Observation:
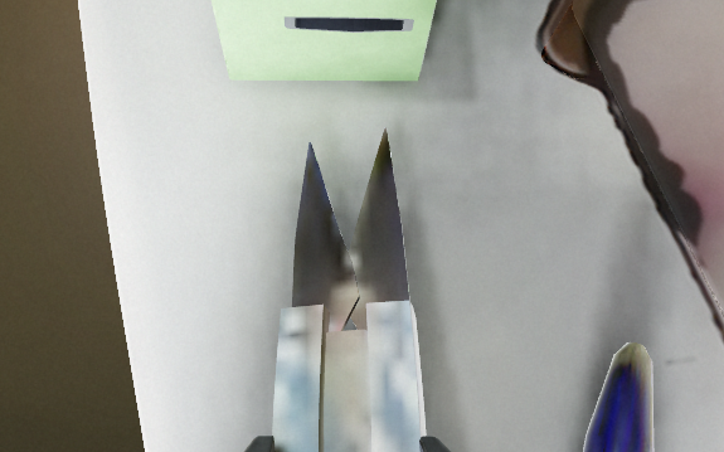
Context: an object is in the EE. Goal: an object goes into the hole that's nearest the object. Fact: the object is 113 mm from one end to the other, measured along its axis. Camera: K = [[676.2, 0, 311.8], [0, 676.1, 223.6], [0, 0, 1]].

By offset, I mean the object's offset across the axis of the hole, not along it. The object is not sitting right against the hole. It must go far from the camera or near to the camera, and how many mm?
Near to the camera, by 5 mm.

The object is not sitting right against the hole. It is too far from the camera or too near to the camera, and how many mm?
Too far from the camera, by 5 mm.

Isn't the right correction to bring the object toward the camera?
Yes

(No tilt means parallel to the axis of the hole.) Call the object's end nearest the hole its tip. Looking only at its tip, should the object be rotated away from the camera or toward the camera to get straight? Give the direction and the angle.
Toward the camera, 9°
